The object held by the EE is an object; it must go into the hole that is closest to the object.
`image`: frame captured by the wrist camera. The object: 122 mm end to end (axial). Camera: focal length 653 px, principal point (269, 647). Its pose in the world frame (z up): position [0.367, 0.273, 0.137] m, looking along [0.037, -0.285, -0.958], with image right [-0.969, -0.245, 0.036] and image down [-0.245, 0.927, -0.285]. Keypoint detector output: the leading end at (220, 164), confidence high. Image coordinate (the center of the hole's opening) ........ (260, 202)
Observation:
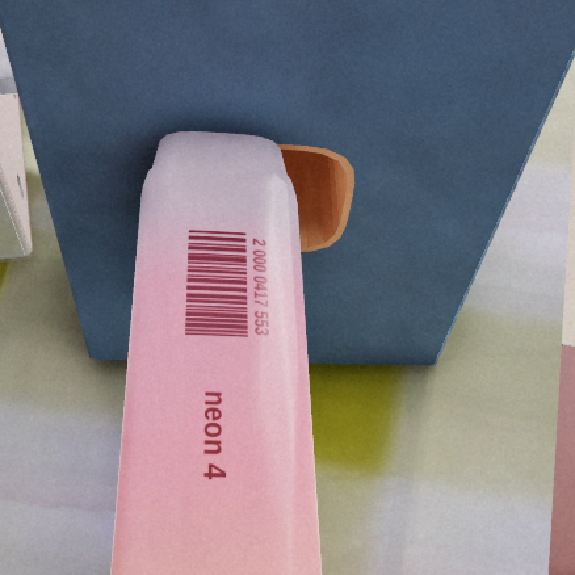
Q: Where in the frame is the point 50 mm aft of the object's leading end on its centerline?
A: (218, 392)
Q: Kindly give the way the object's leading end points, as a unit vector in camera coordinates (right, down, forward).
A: [-0.02, -0.93, 0.37]
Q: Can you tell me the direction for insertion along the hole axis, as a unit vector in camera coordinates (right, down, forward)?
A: [-0.04, -0.96, 0.28]
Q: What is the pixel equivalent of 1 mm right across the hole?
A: 5.4
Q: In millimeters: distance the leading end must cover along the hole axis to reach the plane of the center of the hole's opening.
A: 1 mm
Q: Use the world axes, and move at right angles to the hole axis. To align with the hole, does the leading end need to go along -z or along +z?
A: -z
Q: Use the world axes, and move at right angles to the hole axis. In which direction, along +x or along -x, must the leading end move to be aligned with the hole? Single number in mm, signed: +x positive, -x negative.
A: -7
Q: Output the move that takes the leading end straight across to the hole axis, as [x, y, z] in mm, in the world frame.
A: [-6.8, -2.0, -8.0]
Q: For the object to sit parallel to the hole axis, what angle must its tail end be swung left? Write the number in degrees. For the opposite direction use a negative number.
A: -0.8
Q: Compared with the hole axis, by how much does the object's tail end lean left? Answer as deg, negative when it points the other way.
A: +0.8
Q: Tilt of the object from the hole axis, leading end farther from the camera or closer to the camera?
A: farther
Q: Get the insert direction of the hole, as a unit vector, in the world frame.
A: [0.28, -0.96, 0.00]
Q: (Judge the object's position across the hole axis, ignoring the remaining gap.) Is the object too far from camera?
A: No
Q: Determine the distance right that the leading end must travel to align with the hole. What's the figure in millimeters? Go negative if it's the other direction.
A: +7
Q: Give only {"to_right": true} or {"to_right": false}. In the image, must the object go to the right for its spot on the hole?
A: {"to_right": true}
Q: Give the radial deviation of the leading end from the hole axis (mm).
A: 11 mm
